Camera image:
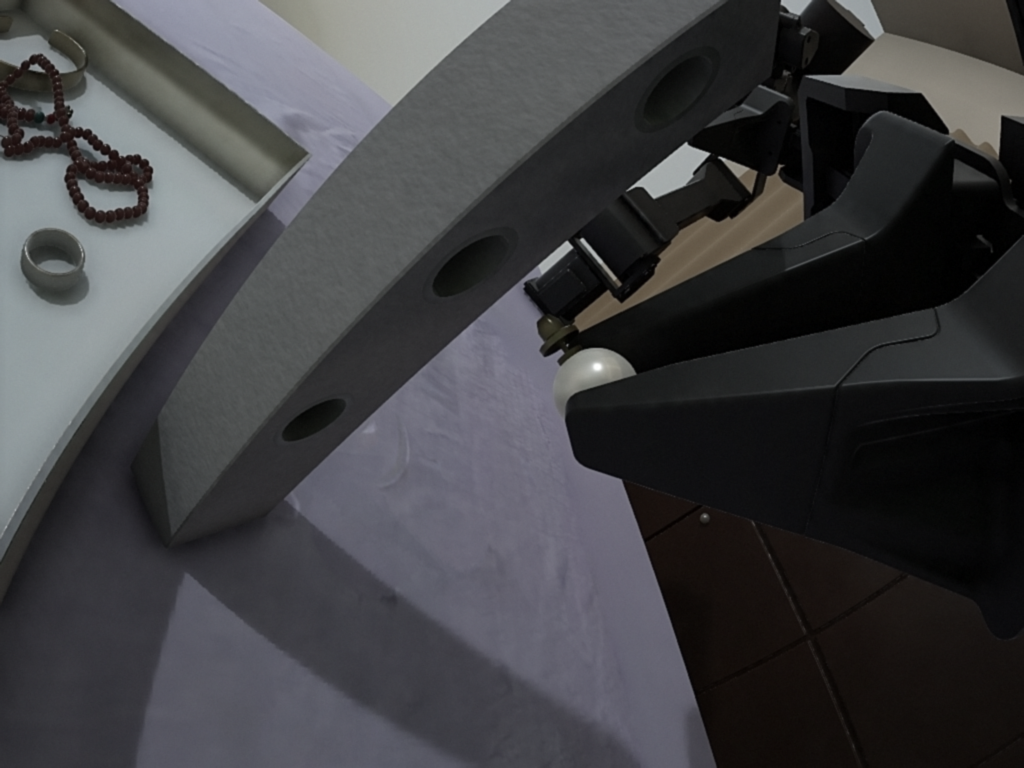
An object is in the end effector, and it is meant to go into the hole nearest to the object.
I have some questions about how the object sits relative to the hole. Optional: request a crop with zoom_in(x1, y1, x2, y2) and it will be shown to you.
zoom_in(360, 90, 660, 390)
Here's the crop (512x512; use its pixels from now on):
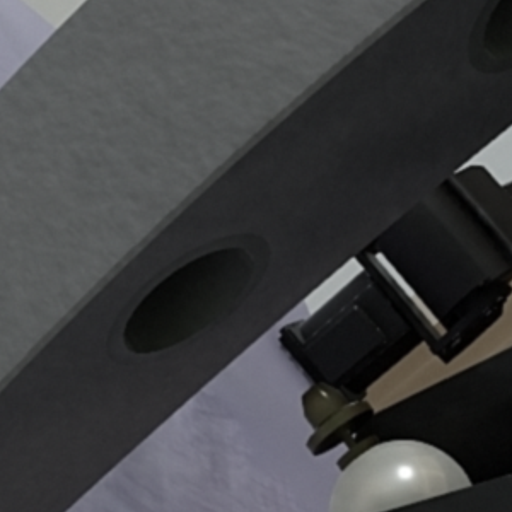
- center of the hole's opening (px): (190, 302)
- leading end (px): (311, 388)
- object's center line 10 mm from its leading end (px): (376, 478)
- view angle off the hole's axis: 66 degrees
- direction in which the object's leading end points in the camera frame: [-0.56, -0.80, 0.19]
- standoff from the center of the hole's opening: 15 mm
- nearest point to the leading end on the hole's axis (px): (278, 420)
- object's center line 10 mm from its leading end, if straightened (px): (377, 477)
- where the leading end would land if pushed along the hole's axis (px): (219, 268)

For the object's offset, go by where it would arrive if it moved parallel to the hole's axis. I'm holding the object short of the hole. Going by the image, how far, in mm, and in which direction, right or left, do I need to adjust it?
4 mm, left

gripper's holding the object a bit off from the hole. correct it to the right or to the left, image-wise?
to the left

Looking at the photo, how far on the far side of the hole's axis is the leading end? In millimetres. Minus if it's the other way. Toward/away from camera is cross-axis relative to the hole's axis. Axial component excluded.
-2

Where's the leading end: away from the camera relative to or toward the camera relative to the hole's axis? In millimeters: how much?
toward, 2 mm
